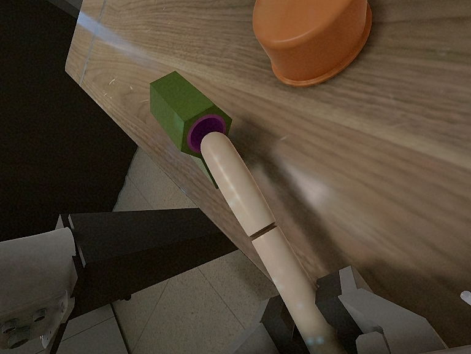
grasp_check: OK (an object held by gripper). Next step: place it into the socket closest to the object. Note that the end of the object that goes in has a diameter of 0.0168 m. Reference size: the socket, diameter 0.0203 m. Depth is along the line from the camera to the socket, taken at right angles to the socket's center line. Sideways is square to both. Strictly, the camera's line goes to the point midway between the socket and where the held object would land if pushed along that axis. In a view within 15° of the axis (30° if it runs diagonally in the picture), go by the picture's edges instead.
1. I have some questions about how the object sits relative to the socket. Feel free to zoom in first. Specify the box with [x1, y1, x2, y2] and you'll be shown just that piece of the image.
[140, 100, 290, 250]
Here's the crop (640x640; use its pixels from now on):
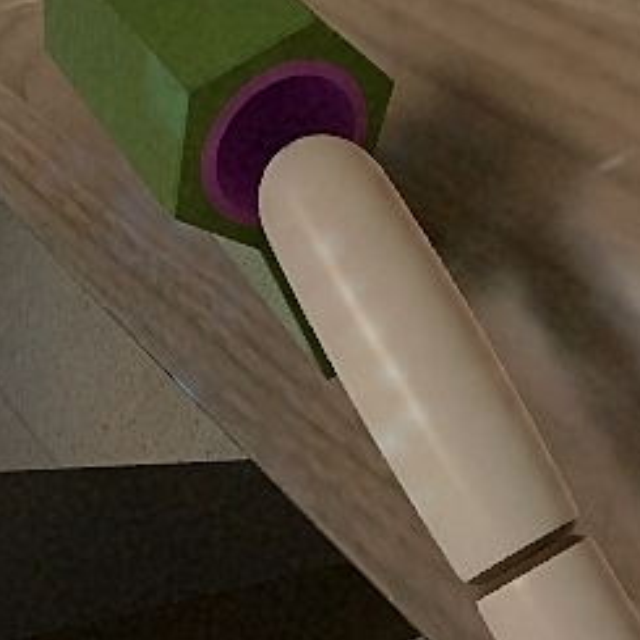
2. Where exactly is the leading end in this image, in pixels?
(297, 154)
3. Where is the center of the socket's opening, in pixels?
(288, 149)
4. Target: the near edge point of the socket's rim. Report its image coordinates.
(244, 102)
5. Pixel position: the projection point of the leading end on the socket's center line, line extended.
(296, 157)
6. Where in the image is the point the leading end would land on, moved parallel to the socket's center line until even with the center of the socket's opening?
(289, 146)
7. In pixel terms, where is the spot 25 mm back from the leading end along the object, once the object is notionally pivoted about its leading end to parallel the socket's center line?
(413, 277)
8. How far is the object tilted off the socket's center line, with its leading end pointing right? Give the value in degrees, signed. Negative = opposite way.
12
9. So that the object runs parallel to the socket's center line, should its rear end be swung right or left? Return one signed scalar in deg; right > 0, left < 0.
12
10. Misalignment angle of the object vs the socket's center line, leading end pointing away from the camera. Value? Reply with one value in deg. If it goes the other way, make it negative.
-8
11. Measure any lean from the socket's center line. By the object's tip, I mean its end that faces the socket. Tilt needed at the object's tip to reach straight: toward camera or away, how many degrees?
Away, 8°
